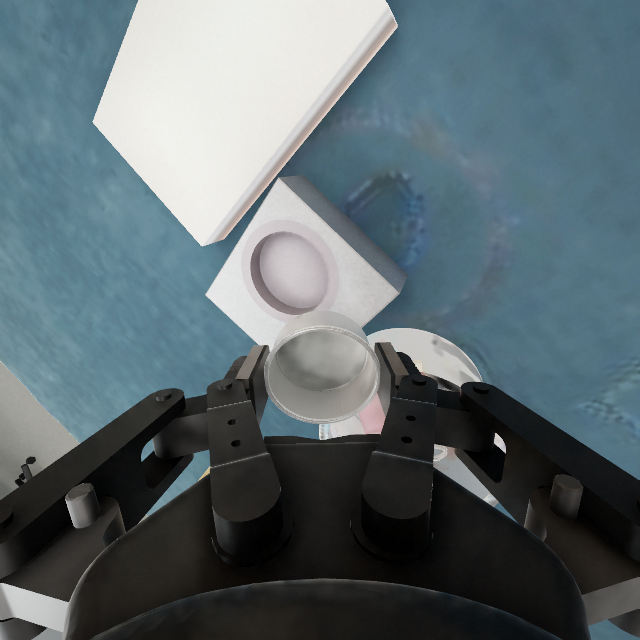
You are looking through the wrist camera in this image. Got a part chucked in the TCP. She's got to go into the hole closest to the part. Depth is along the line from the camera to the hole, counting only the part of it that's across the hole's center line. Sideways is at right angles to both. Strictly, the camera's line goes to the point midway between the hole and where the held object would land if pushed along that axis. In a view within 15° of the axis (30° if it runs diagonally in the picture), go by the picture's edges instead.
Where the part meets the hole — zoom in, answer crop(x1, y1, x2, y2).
crop(190, 150, 480, 440)
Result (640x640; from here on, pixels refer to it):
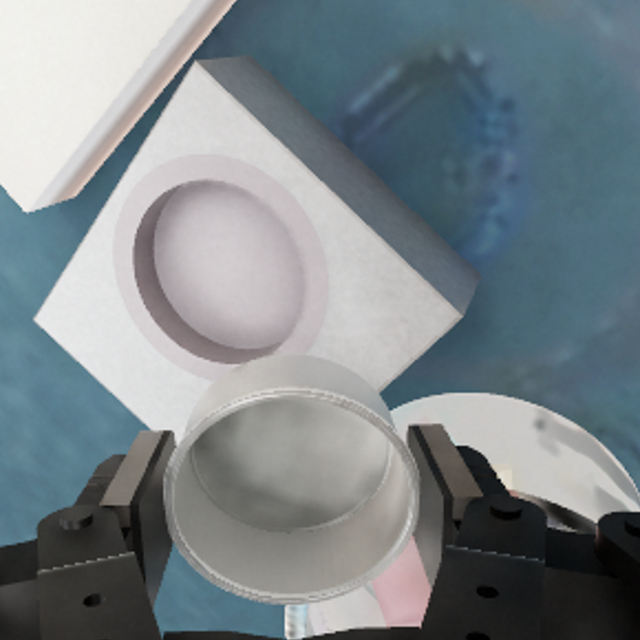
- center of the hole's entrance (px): [215, 276]
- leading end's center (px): [290, 448]
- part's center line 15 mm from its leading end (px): [291, 486]
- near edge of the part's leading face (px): [362, 375]
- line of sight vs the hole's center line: 31.6 degrees
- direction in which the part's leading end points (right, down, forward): [-0.01, -0.43, 0.90]
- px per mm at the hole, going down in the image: 3.9
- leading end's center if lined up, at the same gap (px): [148, 321]
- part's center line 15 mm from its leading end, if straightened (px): [264, 484]
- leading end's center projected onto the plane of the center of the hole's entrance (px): [336, 383]

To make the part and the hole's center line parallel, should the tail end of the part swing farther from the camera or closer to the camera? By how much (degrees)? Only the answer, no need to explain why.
14.7 degrees farther

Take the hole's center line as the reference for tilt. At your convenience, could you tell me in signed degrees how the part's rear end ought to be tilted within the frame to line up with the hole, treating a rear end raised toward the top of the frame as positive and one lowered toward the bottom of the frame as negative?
+15.4°

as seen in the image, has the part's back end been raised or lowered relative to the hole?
it's been lowered.

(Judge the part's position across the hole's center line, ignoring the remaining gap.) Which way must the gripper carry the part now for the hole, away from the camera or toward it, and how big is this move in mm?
Away from the camera, 4 mm.

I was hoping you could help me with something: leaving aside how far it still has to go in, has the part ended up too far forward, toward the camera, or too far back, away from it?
forward
